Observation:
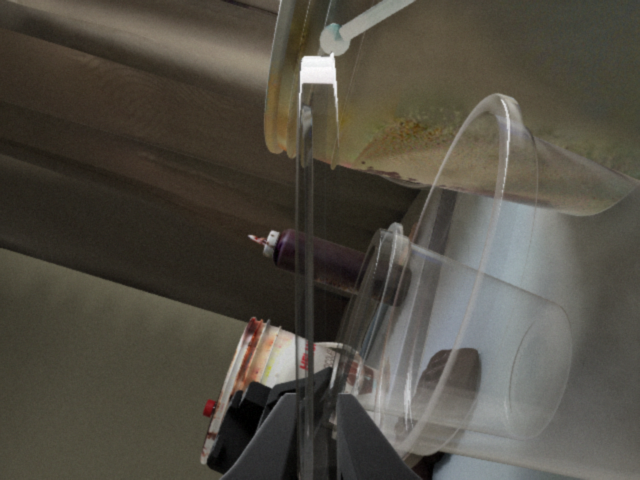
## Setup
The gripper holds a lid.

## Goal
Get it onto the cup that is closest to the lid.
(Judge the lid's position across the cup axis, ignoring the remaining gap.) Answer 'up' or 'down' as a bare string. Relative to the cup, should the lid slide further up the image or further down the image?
up
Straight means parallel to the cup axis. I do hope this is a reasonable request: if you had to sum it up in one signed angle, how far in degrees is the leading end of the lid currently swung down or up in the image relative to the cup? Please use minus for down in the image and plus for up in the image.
+17°
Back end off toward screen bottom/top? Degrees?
Toward screen bottom, 17°
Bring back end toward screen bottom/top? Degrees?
Toward screen top, 17°
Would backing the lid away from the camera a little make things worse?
No
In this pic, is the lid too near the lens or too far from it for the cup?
Too near
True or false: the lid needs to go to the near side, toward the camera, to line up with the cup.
False
